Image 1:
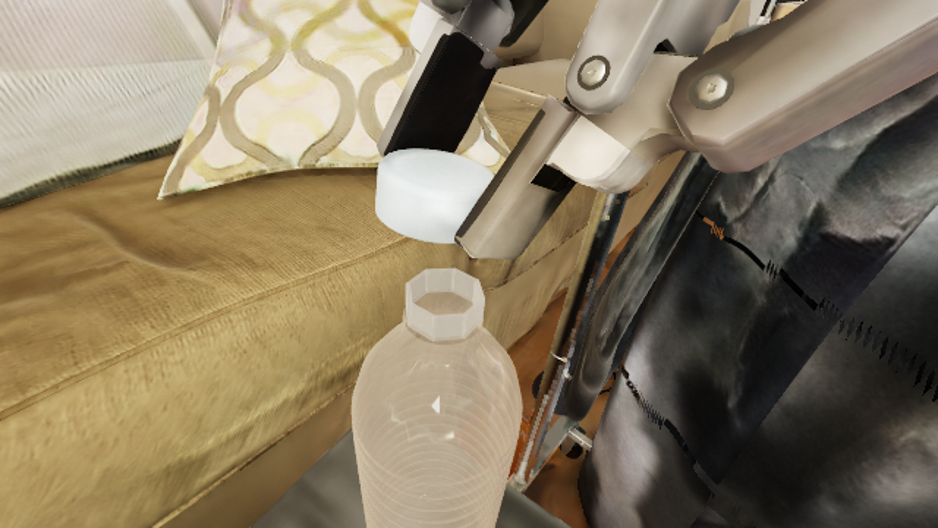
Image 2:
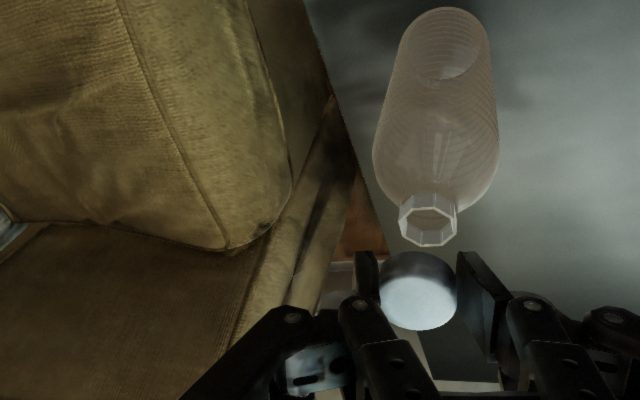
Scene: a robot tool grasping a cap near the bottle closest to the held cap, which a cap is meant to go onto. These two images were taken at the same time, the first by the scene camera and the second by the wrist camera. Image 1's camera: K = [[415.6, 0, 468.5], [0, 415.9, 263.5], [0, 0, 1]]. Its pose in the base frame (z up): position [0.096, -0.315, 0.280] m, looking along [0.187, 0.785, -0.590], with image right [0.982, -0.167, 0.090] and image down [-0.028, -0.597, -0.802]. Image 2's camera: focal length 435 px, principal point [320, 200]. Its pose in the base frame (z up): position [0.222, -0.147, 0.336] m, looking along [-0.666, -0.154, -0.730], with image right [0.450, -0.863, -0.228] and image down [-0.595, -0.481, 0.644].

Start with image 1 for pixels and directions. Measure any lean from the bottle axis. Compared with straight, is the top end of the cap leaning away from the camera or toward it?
Away
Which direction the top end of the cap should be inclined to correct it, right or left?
It should be inclined to the left.
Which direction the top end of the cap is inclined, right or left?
It is inclined to the right.
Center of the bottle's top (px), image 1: [445, 290]
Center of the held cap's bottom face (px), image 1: [433, 214]
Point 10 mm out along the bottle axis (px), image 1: [447, 264]
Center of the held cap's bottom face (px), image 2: [415, 280]
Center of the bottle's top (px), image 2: [427, 227]
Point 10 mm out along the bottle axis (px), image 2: [425, 244]
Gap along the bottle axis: 26 mm
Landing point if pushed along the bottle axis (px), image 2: [419, 233]
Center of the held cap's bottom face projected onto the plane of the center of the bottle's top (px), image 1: [429, 290]
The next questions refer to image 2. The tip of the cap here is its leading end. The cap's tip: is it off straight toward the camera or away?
Away, by 7°.
